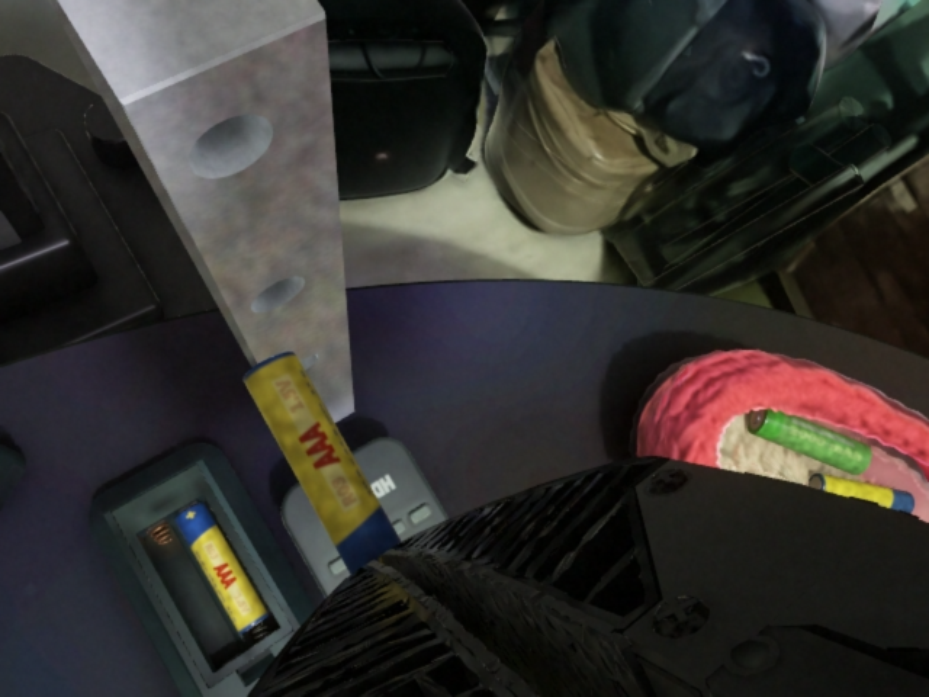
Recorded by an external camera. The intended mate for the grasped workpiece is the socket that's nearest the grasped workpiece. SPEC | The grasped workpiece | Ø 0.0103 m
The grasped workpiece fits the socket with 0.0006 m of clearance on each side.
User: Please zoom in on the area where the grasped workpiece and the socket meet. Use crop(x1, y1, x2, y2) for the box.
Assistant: crop(90, 160, 460, 530)
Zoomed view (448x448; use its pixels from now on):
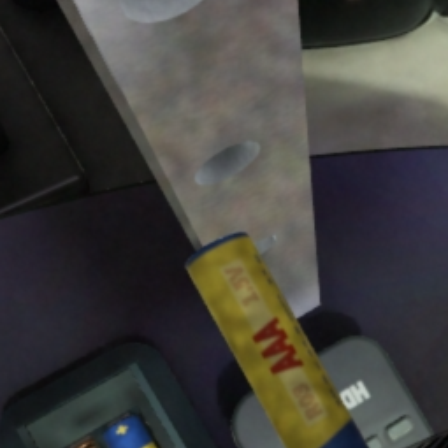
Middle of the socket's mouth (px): (228, 163)
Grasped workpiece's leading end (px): (215, 247)
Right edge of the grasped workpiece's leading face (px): (246, 230)
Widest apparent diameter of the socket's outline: 74 px
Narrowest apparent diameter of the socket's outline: 27 px
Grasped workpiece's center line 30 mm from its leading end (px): (313, 422)
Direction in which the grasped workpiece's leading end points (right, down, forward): [-0.51, -0.85, 0.11]
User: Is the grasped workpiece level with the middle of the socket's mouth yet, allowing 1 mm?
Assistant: No
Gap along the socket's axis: 12 mm
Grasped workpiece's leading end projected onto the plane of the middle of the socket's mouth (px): (175, 181)
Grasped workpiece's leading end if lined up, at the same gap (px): (267, 226)
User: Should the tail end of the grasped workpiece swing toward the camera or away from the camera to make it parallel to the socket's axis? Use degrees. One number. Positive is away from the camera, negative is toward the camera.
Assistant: -4
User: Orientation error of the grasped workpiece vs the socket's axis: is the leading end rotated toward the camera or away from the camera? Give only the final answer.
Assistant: Toward
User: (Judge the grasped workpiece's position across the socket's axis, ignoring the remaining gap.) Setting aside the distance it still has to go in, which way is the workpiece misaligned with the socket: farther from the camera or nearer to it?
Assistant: Nearer
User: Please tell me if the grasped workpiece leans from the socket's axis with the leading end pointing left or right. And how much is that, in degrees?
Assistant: Right, 2°
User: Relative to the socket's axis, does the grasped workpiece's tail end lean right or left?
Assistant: Left
